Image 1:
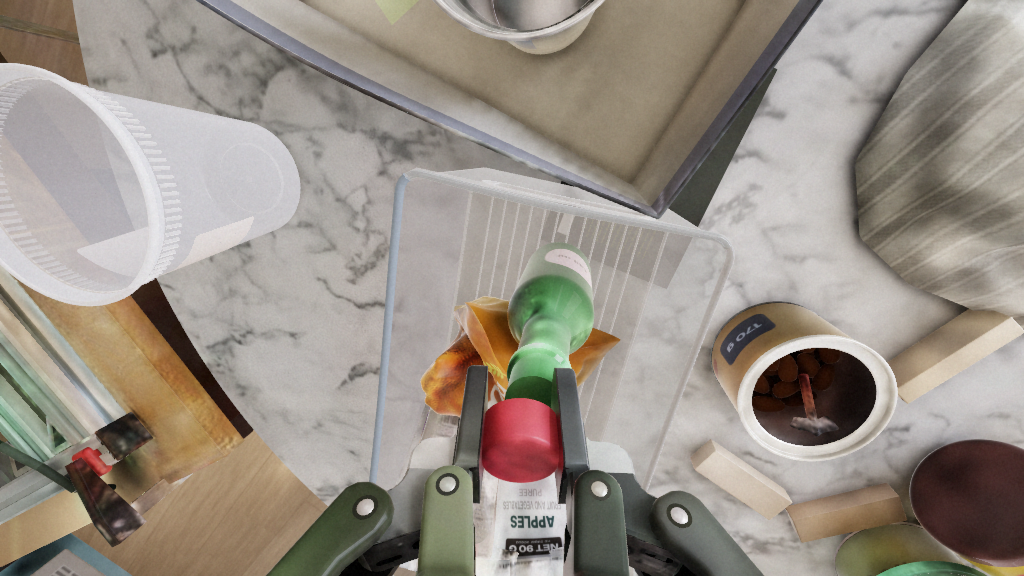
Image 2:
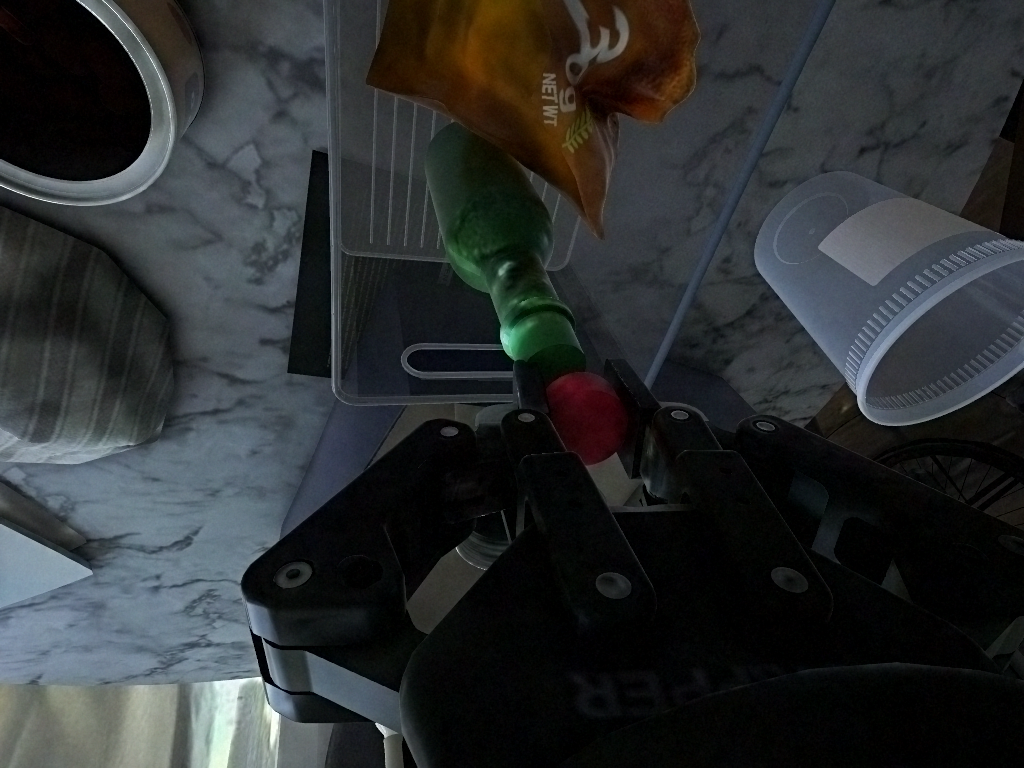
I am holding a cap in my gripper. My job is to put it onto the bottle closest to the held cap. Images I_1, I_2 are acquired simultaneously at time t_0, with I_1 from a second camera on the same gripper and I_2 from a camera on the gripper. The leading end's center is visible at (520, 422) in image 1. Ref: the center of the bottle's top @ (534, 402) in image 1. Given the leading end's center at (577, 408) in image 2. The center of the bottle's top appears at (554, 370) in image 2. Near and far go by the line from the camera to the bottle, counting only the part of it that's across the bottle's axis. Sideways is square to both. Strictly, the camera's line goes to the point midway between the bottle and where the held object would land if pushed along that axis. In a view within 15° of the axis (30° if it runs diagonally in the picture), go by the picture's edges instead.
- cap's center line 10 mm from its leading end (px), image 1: (519, 450)
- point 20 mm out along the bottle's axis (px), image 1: (527, 438)
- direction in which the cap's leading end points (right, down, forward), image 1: [0.03, -0.58, 0.81]
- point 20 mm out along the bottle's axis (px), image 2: (573, 416)
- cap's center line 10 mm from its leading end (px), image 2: (584, 424)
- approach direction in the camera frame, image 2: [-0.22, -0.66, 0.72]
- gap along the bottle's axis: 15 mm
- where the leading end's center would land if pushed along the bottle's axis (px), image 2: (562, 374)
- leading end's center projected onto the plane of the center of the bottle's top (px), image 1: (526, 396)

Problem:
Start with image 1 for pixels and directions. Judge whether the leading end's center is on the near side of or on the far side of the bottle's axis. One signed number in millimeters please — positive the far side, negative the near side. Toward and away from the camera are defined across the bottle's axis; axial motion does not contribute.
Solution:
-2

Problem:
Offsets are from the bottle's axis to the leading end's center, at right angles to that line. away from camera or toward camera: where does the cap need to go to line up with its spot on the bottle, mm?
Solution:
away from camera, 2 mm

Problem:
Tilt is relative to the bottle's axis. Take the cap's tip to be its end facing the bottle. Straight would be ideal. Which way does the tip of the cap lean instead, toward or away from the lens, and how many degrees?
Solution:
Toward the lens, 16.7°

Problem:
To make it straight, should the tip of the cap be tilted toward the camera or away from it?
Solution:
The tip should be tilted 16.7° away from the camera.

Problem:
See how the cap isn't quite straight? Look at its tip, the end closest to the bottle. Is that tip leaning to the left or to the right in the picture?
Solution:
Left

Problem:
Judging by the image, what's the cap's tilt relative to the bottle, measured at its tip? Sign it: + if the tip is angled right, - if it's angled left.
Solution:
-9.1°
